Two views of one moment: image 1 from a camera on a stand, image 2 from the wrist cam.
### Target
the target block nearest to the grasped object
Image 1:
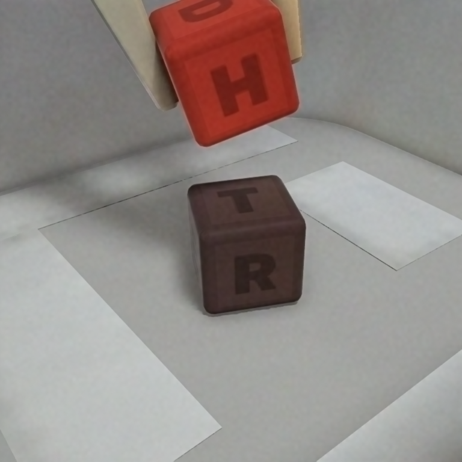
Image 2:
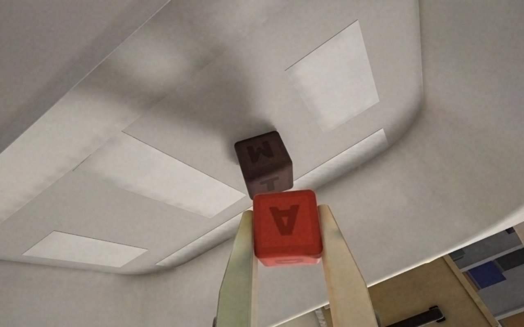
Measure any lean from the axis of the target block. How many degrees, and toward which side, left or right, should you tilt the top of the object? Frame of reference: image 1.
13 degrees, right
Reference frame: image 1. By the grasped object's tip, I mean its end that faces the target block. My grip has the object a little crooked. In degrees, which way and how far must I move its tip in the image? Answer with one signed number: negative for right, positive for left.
13°
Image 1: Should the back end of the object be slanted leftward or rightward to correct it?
It should be slanted rightward.
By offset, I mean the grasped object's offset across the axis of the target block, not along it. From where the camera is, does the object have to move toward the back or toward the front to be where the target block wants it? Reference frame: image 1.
front
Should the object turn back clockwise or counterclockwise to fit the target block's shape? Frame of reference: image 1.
clockwise
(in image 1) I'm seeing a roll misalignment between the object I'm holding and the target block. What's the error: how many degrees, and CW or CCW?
3° CCW
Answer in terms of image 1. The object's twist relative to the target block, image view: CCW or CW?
CCW
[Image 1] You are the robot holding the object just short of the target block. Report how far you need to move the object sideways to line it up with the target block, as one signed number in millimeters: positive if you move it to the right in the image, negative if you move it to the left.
+1.3 mm
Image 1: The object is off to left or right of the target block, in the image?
Left
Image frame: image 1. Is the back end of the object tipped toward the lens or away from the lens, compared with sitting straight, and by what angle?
Toward the lens, 10°
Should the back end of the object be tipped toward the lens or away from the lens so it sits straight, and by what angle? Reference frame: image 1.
Away from the lens, 10°
